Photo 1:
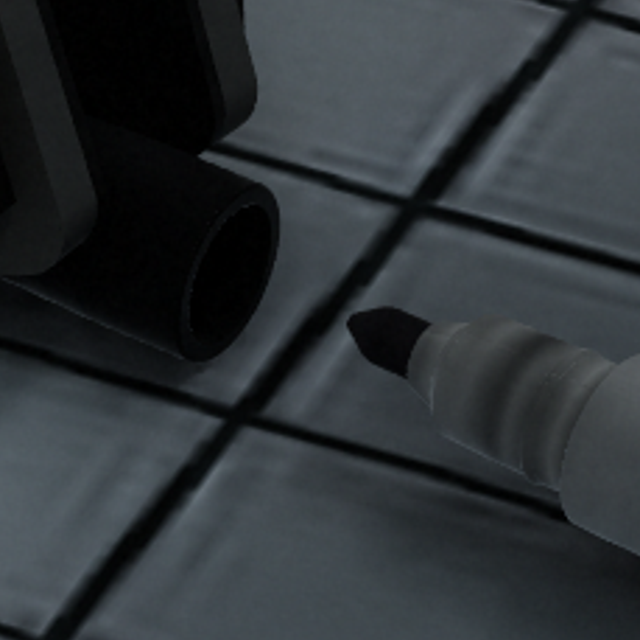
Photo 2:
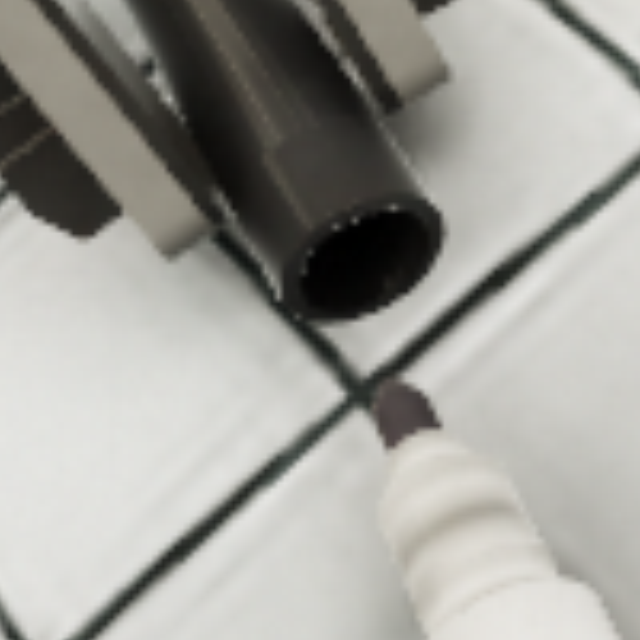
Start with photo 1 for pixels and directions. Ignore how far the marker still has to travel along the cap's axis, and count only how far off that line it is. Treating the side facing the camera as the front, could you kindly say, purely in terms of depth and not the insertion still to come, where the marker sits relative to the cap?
In front of it

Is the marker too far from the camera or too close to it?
Too close to the camera, by 4.3 mm.

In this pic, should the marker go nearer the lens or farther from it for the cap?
Farther

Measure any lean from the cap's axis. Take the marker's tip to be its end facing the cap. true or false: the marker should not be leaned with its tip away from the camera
true

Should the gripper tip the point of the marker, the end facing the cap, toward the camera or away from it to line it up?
Toward the camera
